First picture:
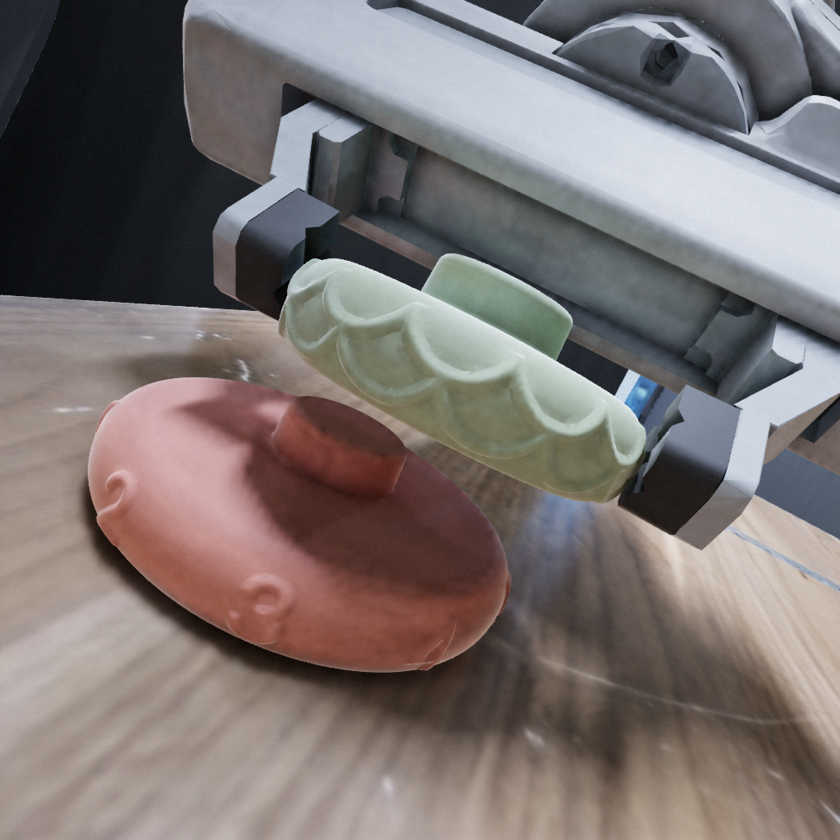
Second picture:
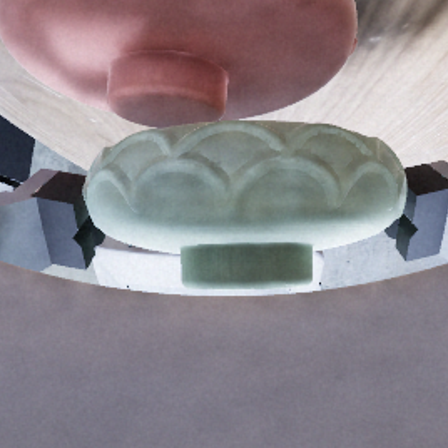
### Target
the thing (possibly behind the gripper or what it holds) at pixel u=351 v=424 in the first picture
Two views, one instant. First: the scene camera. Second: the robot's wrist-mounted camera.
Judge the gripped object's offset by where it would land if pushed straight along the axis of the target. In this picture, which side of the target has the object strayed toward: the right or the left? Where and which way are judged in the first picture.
It has strayed toward the right.

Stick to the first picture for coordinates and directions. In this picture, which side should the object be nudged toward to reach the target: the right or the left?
It should be nudged toward the left.

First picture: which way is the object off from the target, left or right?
right

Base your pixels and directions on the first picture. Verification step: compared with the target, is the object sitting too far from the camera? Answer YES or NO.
NO

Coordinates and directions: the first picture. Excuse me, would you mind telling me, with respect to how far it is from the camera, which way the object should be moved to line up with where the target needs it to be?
Farther from the camera

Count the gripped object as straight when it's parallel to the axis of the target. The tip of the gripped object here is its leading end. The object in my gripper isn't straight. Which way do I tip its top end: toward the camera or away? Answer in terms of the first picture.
Toward the camera.

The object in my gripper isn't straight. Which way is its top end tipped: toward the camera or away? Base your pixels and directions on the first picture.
Away from the camera.

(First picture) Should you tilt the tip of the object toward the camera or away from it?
away
